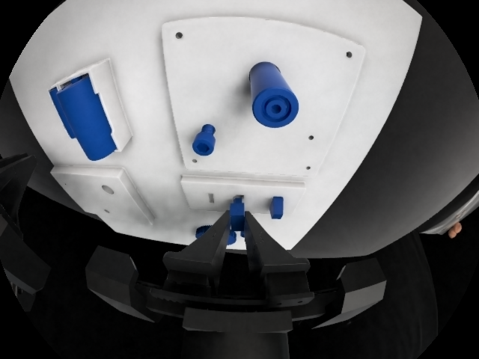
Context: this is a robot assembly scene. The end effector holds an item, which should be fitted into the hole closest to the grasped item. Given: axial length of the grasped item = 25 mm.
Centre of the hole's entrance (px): (238, 200)
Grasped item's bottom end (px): (238, 204)
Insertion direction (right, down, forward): [0.03, -0.76, 0.65]
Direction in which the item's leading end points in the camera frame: [0.02, -0.56, 0.83]
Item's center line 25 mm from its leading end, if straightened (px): (237, 227)
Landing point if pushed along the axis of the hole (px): (238, 200)
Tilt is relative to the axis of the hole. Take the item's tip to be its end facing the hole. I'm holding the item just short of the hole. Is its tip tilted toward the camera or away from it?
Away from the camera.
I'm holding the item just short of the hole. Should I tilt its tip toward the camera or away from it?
Toward the camera.
